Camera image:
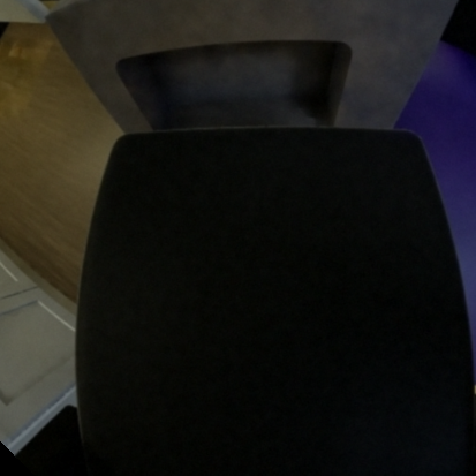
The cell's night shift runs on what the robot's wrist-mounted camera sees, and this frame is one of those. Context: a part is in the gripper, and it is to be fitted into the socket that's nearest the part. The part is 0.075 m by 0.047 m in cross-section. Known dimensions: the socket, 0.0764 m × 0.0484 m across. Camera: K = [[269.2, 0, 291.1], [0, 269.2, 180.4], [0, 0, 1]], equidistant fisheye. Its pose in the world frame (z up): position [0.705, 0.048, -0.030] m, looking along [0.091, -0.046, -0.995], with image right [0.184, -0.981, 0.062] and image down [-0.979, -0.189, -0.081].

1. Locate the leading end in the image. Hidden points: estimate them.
(267, 174)
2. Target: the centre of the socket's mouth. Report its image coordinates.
(233, 98)
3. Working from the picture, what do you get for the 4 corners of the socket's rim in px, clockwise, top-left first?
(110, 61), (355, 42), (331, 134), (160, 141)
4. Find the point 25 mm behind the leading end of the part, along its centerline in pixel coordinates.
(269, 261)
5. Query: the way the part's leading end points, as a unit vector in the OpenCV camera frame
[-0.05, -0.87, 0.50]
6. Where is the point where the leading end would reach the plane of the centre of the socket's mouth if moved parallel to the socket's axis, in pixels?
(268, 93)
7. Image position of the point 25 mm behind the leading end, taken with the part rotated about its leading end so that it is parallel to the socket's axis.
(269, 262)
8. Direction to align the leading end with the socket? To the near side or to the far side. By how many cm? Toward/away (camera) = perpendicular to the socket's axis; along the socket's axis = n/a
0.3 cm to the far side
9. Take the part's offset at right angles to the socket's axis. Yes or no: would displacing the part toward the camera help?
No
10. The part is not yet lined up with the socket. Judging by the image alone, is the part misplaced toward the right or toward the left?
Toward the right
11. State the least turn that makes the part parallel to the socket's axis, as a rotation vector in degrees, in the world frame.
[1, -5, 0]
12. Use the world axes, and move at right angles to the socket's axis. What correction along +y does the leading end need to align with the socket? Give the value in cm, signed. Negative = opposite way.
1.2
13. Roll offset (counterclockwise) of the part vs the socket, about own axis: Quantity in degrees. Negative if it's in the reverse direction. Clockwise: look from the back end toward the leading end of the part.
-2
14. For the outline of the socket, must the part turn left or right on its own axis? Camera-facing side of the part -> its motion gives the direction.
left
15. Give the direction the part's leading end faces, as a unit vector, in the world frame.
[0.88, 0.19, -0.43]
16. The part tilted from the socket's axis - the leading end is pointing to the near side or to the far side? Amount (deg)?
5 deg to the far side
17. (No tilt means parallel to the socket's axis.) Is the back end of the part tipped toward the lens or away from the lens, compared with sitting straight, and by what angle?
Toward the lens, 5°
